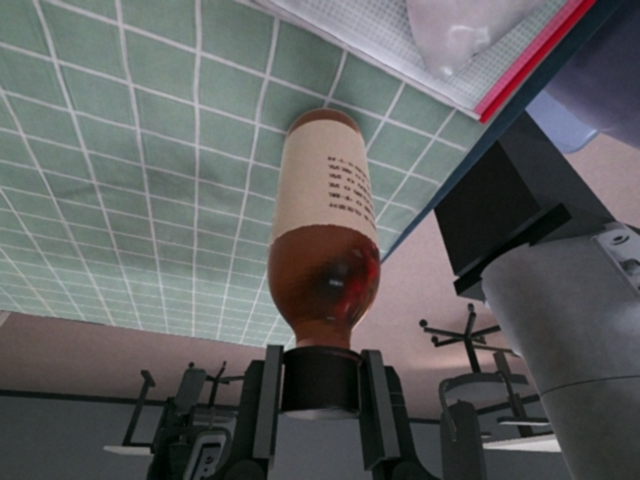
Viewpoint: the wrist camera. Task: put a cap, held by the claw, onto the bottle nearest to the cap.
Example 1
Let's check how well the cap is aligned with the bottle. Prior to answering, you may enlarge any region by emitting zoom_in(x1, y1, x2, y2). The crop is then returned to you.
zoom_in(250, 270, 420, 440)
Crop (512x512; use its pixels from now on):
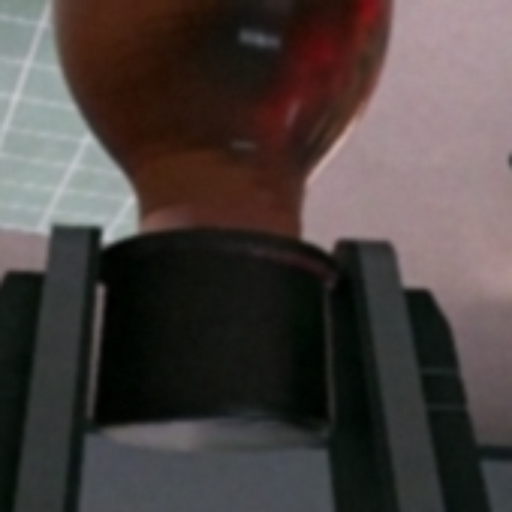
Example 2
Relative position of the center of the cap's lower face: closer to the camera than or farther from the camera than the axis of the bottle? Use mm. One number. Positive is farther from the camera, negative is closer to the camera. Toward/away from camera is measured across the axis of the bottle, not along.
-15
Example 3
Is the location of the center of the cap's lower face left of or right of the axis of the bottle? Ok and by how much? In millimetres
1 mm left
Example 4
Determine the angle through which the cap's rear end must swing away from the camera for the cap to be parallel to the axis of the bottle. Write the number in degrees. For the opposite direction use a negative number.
-2
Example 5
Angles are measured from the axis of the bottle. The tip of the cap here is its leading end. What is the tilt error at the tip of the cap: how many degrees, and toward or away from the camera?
2° toward the camera
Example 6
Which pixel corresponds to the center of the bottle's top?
[219, 233]
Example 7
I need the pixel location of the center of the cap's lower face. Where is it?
[216, 265]
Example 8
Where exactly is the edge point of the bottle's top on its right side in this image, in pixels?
[303, 234]
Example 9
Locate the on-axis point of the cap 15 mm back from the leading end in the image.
[213, 385]
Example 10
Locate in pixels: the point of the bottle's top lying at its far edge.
[219, 260]
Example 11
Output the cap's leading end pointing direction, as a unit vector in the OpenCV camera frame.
[0.02, -0.80, 0.60]
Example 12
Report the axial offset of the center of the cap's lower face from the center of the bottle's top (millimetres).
10
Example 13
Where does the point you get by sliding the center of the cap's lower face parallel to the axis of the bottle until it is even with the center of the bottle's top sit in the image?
[216, 197]
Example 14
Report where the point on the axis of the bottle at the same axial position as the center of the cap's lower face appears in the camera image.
[219, 297]
